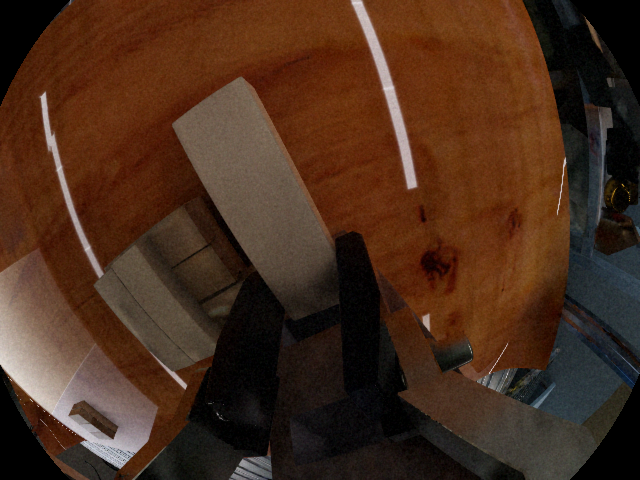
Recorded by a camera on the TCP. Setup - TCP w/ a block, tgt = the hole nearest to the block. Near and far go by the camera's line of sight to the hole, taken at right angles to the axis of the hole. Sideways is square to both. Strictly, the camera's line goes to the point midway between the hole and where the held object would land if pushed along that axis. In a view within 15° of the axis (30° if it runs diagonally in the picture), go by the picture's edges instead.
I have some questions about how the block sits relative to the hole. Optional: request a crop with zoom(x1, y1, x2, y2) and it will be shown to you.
zoom(120, 90, 450, 420)
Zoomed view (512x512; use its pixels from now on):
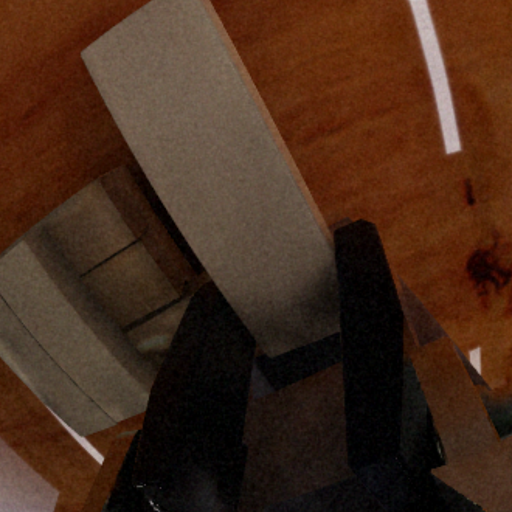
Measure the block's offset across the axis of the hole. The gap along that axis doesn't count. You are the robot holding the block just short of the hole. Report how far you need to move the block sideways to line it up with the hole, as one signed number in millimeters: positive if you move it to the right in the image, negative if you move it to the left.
-8.8 mm
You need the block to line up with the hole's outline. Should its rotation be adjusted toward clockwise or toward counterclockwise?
It should be adjusted toward counterclockwise.
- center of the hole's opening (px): [295, 359]
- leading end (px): [315, 321]
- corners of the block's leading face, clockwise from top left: [271, 321], [357, 285], [367, 321], [269, 359]
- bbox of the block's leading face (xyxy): [269, 285, 367, 359]
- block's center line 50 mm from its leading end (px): [202, 128]
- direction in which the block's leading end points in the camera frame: [0.43, 0.82, 0.38]
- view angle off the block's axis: 55°
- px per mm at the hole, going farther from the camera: 2.4
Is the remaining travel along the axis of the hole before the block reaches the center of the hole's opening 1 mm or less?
no
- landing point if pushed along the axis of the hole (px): [328, 345]
